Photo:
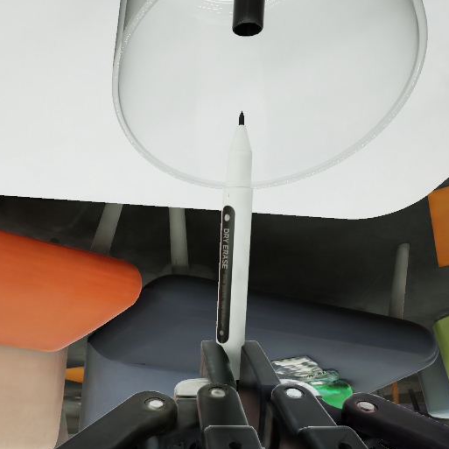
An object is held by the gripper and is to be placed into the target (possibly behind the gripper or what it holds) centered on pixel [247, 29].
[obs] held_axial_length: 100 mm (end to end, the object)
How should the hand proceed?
Tilt the object's tail end 4° toward the viewer, pivoting on its leading end. Then guide it straight in.

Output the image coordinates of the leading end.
x=242, y=110

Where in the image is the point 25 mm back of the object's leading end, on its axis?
x=238, y=186

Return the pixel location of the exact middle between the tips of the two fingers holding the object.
x=227, y=364

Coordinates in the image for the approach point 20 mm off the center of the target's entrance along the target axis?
x=243, y=93

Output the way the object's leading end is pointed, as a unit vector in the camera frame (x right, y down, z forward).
[0.02, -0.98, -0.20]

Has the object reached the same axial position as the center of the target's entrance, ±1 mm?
No

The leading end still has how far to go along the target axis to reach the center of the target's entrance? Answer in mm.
25 mm

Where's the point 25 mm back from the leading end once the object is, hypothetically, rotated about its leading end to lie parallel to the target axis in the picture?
x=237, y=185

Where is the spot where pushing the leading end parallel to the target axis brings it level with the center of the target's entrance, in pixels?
x=246, y=29
